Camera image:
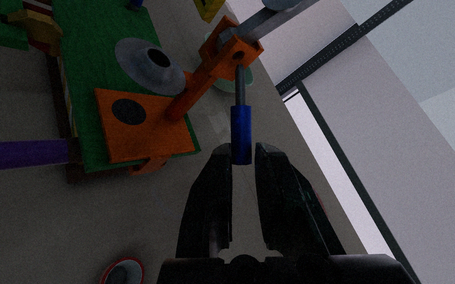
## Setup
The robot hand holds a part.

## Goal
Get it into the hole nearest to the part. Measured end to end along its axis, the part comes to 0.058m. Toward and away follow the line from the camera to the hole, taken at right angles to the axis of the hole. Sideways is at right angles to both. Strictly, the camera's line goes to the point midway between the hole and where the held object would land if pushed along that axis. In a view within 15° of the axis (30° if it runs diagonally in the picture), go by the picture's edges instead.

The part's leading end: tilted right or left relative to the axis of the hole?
right
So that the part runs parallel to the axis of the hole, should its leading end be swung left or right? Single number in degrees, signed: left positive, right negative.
25
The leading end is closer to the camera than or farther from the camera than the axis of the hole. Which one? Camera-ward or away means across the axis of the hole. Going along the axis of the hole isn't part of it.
farther
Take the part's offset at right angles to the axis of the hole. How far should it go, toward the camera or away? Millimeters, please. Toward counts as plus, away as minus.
+3.6 mm
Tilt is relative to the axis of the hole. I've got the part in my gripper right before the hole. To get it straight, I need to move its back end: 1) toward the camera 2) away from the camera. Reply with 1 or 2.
1
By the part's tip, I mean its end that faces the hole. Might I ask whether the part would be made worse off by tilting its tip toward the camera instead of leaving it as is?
Yes
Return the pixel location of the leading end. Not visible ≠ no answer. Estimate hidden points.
(239, 64)
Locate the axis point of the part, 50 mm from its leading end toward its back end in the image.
(241, 149)
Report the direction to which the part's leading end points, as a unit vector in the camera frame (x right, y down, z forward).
[-0.02, -1.00, -0.04]
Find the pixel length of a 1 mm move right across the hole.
1.8
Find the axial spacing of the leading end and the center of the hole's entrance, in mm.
3.0 mm
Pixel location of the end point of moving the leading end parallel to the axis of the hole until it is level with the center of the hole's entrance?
(238, 60)
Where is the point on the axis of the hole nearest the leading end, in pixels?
(240, 60)
